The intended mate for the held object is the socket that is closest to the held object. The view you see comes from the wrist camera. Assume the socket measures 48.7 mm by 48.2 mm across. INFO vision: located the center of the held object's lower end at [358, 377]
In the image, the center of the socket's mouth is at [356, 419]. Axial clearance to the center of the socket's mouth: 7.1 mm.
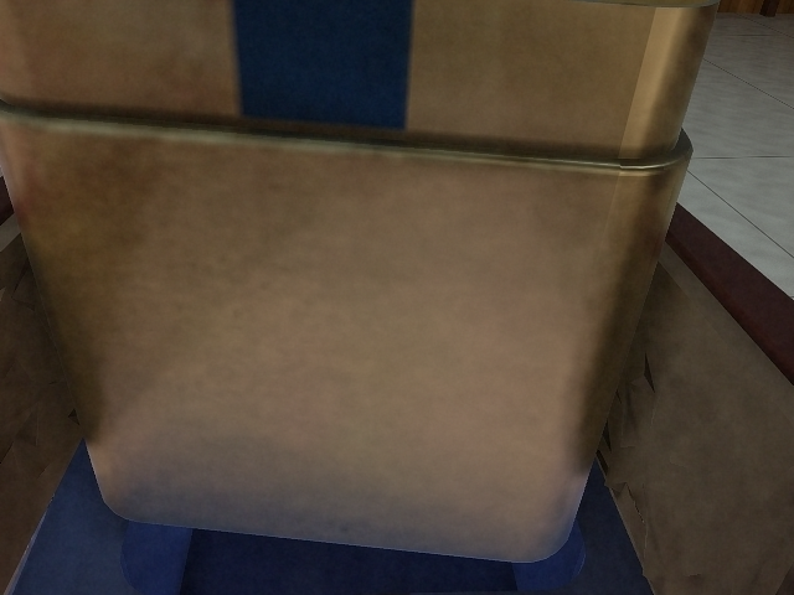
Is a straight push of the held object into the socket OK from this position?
No. Roll the held object 8.5° anticlockwise, as seen from its rear end. Then slide it straight in.
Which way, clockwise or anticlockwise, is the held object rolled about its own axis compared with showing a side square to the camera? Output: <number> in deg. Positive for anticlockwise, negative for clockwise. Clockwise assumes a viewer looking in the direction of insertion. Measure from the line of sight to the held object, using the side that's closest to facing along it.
-6.6
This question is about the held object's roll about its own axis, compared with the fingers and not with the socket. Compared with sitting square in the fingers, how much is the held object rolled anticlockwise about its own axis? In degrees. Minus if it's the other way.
-7.5
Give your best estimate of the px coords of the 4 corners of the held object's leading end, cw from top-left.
[222, 257], [538, 285], [577, 571], [81, 518]
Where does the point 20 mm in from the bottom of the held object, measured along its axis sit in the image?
[361, 235]
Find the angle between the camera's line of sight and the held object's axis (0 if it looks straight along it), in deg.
47.4
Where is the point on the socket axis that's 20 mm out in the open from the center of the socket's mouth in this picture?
[361, 289]
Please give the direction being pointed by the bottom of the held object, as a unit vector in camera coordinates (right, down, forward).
[-0.05, 0.81, 0.59]
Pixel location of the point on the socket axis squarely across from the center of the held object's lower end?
[357, 377]
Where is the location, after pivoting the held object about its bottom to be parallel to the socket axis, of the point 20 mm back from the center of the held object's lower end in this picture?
[363, 234]
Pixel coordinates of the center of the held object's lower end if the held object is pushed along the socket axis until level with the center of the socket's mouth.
[356, 419]
